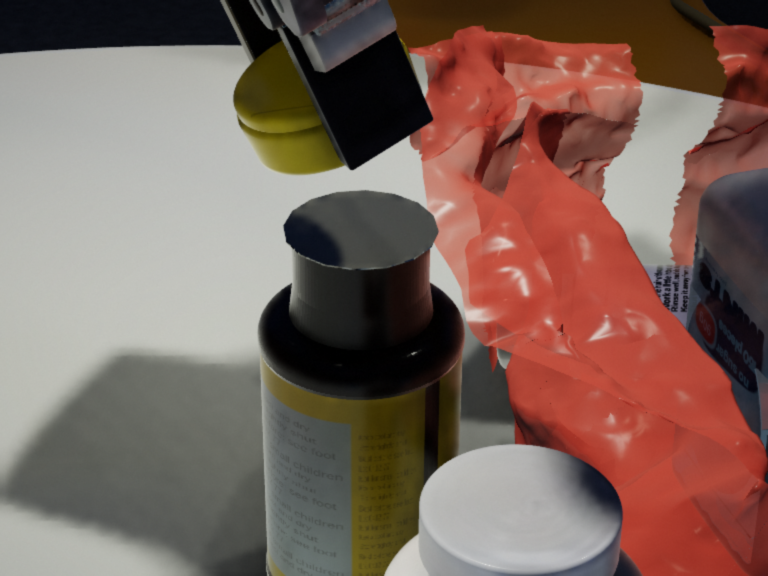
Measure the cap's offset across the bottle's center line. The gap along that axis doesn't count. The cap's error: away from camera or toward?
Toward the camera.
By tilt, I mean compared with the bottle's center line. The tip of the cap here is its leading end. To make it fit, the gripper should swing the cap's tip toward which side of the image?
Left
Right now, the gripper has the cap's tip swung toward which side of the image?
Right
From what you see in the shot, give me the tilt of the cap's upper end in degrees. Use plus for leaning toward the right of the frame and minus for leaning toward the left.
-21°
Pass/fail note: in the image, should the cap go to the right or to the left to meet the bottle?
To the right
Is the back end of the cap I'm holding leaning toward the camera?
Yes.
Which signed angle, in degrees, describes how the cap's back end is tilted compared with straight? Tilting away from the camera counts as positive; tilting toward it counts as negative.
-3°
